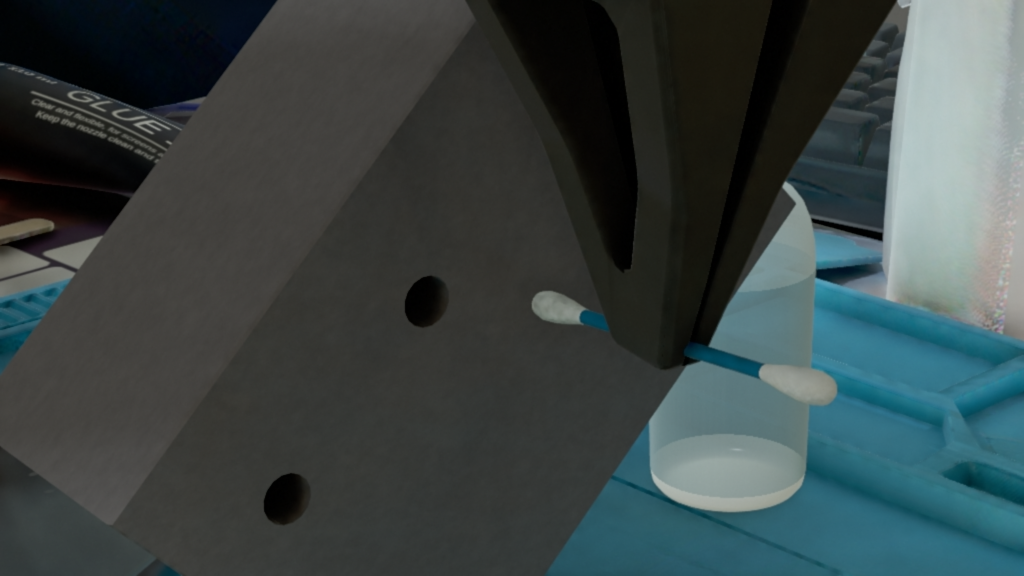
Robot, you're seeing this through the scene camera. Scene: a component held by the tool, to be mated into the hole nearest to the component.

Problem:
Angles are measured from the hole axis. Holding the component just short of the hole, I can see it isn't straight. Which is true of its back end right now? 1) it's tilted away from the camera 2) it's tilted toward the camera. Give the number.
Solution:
2
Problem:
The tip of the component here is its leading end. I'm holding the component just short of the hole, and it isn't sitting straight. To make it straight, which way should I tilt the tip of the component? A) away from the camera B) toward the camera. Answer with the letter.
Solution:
B
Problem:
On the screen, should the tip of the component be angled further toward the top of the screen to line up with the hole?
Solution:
Yes
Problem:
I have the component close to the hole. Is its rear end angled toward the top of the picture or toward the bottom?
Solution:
Top
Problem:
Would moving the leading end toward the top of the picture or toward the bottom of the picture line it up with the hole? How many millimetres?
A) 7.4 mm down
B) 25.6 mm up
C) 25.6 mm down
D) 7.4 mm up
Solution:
A
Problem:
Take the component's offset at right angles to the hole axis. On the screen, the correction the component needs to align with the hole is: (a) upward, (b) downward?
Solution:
(b) downward
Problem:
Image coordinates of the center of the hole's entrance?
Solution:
(426,301)
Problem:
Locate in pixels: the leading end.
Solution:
(538,302)
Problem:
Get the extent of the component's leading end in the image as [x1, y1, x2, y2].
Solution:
[527, 289, 548, 314]
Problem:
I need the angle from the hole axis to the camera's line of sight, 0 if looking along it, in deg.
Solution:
39°
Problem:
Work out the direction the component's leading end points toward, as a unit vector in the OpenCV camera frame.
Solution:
[-0.50, -0.15, 0.85]
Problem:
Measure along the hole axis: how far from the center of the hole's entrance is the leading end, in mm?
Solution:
26.8 mm
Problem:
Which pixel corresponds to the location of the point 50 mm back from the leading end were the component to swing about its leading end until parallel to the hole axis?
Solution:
(749,394)
